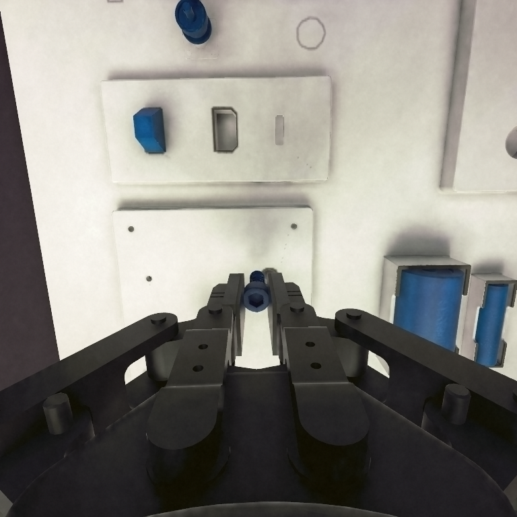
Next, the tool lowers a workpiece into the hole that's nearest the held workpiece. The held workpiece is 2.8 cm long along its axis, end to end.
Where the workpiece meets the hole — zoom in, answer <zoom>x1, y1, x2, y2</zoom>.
<zoom>190, 230, 290, 330</zoom>
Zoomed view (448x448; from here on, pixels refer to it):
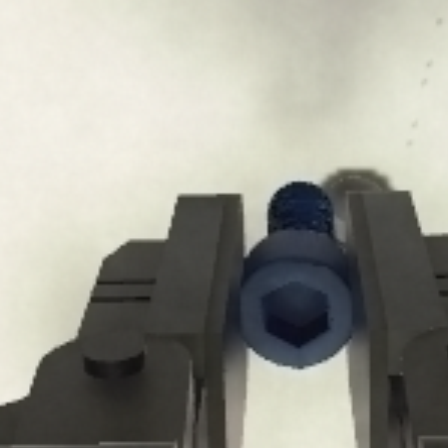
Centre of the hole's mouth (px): (357, 213)
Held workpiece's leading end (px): (300, 210)
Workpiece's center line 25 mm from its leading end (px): (297, 300)
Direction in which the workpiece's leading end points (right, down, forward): [0.01, -0.32, 0.95]
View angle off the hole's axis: 17°
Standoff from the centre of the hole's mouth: 0.0114 m
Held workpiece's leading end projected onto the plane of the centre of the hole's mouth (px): (301, 184)
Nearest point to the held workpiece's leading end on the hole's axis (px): (359, 241)
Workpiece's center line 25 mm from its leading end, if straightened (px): (297, 281)
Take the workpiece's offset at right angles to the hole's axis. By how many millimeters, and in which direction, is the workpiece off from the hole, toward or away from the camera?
4.0 mm toward the camera
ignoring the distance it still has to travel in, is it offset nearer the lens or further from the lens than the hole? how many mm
nearer the lens, 4.0 mm
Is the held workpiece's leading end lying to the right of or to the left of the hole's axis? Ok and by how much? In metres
Left, 0.0070 m
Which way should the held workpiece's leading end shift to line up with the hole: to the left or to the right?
Right
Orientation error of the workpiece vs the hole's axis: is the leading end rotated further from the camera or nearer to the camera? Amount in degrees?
Nearer, 5°
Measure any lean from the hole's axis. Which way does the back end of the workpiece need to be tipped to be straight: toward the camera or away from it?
The back end needs to be tipped toward the camera.
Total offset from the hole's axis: 0.0081 m
